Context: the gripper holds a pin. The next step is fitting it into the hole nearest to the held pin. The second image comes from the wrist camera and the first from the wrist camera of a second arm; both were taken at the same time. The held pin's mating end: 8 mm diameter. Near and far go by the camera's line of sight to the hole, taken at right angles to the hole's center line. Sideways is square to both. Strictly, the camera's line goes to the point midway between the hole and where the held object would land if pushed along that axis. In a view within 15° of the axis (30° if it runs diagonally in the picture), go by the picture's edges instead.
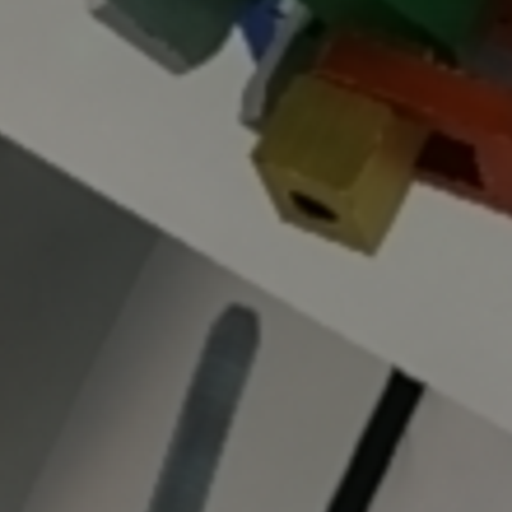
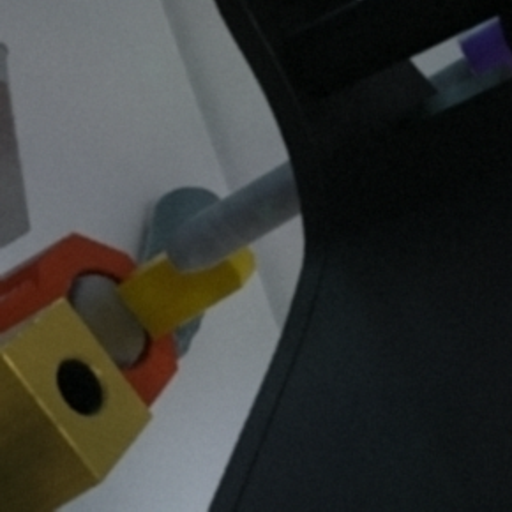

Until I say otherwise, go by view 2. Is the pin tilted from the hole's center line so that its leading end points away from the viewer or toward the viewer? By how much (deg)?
7 degrees toward
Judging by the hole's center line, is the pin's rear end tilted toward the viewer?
No
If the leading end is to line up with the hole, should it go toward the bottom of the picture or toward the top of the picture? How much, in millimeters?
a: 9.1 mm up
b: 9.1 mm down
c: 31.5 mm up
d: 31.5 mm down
b
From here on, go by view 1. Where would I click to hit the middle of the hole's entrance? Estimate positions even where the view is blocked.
(312,208)
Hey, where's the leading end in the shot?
(244,309)
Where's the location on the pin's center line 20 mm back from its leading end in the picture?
(200,434)
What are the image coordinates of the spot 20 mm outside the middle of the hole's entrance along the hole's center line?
(255,318)
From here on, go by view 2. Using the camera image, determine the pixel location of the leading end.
(174,258)
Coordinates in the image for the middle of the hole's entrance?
(82,385)
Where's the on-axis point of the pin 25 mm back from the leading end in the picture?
(323,169)
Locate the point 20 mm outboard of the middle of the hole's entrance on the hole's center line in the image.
(196,316)
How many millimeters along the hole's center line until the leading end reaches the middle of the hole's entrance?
21.6 mm
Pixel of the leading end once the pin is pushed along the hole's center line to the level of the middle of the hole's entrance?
(50,334)
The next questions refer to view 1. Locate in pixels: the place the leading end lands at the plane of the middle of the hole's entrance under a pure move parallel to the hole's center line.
(308,186)
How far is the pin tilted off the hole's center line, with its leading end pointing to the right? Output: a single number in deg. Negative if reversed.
-7
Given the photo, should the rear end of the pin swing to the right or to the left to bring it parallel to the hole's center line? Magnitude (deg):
7 degrees left
